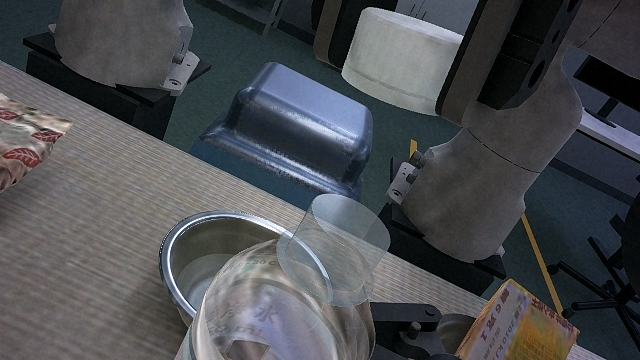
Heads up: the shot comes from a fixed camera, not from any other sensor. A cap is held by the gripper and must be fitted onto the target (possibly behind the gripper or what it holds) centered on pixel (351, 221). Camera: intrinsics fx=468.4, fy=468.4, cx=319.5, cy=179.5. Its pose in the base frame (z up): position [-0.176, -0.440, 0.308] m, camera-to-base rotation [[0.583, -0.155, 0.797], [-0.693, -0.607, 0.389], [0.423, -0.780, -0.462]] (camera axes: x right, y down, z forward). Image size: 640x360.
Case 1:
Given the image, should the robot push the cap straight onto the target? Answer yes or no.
No. Tilt the cap's tail end 9° to the right, pivoting on its leading end. Shift the cap 6.8 mm to the right and 3.6 mm toward the viewer. Then guide it straight on.

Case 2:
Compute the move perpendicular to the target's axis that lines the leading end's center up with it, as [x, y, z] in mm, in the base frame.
[-0.9, -7.6, 0.0]

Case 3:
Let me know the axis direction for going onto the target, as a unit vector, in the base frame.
[0.00, 0.00, -1.00]

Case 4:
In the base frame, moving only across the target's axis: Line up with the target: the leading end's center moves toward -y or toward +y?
-y

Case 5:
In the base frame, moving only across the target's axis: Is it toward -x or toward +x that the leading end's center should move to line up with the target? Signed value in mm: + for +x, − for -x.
-0.9

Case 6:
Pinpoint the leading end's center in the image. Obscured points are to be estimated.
[399, 91]

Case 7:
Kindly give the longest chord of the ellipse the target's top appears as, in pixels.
90 px

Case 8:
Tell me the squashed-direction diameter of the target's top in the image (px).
45 px

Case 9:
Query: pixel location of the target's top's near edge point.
[340, 243]

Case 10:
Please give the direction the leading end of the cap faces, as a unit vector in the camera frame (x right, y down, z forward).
[-0.28, 0.85, 0.44]

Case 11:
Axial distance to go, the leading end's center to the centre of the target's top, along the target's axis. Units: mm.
37.5 mm

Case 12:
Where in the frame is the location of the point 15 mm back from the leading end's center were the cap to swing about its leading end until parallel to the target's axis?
[431, 36]

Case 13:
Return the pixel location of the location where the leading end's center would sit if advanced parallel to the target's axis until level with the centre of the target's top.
[334, 203]

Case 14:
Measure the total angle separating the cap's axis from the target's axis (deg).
9°
